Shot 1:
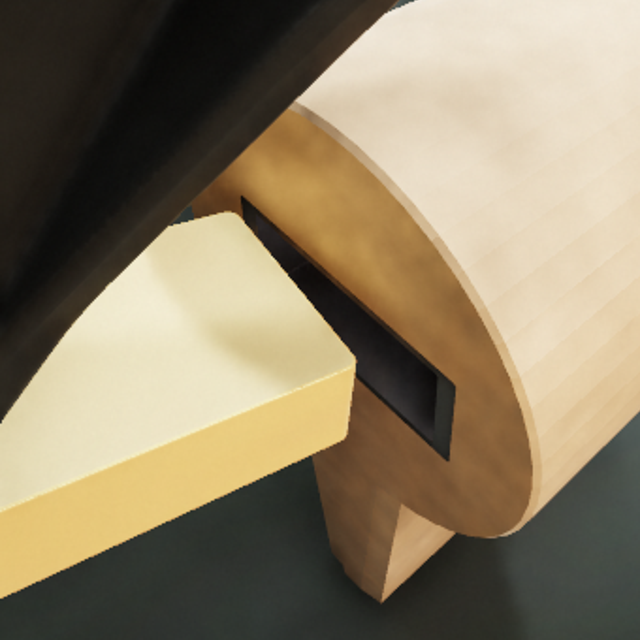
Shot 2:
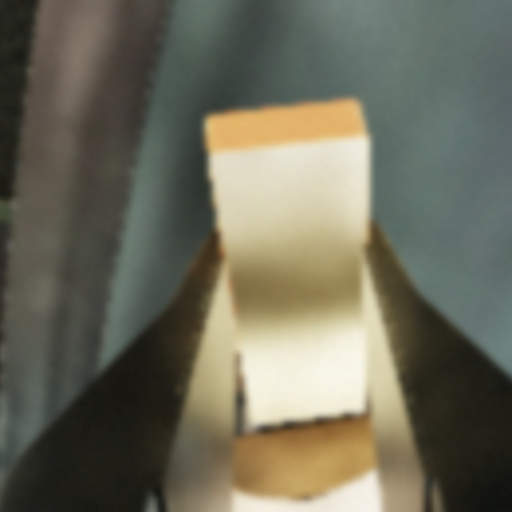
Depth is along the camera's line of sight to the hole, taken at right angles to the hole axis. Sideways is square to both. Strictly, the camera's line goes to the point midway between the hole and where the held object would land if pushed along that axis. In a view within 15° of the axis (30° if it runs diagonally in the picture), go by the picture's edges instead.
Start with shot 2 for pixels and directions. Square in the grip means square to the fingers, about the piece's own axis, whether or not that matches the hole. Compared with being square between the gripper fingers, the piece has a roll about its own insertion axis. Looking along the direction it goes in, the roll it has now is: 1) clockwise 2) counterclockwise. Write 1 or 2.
2

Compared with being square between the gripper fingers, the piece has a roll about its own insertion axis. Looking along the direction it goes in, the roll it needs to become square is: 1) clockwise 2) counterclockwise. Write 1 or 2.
1

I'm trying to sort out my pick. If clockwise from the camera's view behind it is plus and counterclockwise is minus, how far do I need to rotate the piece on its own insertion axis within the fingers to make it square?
6°

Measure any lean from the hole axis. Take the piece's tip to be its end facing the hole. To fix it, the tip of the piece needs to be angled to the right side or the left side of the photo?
It needs to be angled to the right side.

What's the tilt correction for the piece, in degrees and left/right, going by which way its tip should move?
8° right

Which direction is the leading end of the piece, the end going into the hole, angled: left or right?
left

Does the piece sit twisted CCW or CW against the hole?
It sits twisted 5° CCW.

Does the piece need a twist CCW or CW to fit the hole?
It needs a 5° twist CW.

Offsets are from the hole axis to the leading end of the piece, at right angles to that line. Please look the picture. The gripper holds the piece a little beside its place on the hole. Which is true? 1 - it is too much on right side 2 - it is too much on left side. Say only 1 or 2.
1

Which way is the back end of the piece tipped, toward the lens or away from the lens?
Toward the lens

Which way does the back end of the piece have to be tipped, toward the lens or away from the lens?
Away from the lens

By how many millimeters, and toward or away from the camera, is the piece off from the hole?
4.1 mm toward the camera.

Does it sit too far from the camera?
No.
